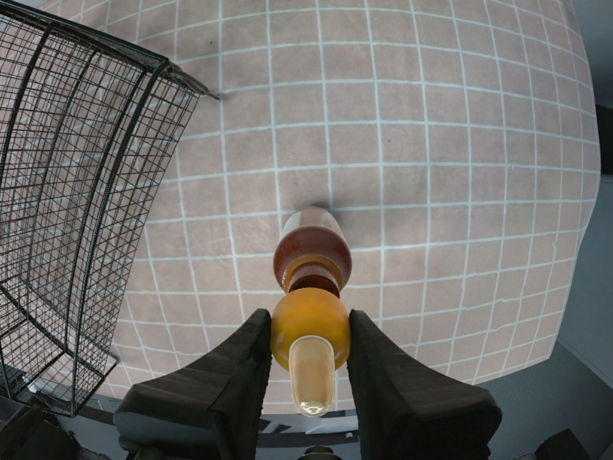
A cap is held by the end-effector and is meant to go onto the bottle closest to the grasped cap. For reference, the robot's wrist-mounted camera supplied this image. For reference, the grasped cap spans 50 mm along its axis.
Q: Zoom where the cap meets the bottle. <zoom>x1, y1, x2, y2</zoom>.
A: <zoom>180, 230, 390, 440</zoom>
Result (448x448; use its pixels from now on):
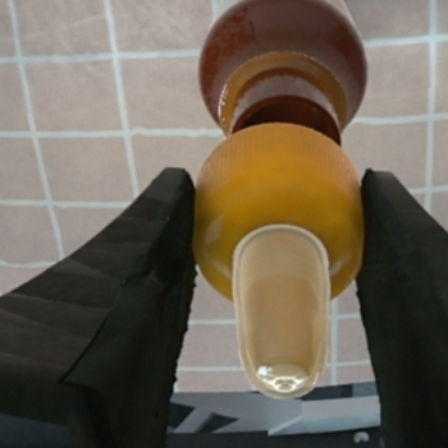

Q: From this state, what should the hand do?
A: Shift the cap 1.8 mm right and 2.7 mm towards the camera. Then push it straight on.
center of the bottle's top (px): (285, 146)
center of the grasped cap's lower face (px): (277, 196)
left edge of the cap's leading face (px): (195, 196)
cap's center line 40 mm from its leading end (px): (277, 334)
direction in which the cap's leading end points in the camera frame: [0.01, -0.21, 0.98]
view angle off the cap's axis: 30.3 degrees
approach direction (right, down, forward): [0.01, -0.22, 0.98]
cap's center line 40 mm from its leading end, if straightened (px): (278, 336)
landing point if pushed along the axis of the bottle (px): (277, 157)
